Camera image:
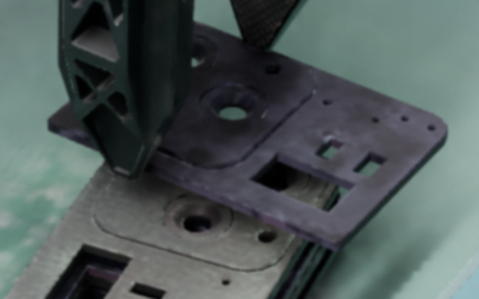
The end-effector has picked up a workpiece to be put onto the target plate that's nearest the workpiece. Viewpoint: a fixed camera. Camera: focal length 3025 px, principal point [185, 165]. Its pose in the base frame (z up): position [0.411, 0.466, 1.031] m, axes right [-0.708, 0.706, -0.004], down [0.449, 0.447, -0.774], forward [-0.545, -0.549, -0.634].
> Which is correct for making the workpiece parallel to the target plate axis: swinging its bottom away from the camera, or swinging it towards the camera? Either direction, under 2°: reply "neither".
neither

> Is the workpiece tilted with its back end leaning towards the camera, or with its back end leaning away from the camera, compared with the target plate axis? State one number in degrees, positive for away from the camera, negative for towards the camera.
1.3

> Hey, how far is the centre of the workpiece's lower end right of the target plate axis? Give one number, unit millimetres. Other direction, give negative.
8

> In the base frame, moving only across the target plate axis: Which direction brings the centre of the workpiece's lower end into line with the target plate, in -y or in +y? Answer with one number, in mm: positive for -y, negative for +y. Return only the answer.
-3
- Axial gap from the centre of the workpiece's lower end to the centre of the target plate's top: 7 mm
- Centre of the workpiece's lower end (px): [251, 130]

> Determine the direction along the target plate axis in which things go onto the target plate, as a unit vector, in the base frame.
[0.00, 0.00, -1.00]
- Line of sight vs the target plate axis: 50.2°

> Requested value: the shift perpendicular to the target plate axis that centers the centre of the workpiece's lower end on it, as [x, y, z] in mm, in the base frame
[14.3, 3.3, 0.0]
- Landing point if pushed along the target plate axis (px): [251, 155]

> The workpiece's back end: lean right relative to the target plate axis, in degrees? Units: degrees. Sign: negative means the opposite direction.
1.0
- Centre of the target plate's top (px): [216, 191]

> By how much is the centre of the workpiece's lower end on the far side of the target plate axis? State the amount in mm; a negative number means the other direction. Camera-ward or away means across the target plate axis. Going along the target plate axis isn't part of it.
13

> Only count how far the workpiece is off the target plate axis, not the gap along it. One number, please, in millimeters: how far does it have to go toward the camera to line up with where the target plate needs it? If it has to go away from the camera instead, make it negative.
+13 mm

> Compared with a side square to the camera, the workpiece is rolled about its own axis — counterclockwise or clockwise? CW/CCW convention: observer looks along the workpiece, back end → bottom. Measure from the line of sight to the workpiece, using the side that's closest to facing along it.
Clockwise

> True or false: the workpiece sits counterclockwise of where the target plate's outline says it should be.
False.

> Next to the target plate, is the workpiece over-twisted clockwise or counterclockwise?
clockwise
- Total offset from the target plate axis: 15 mm
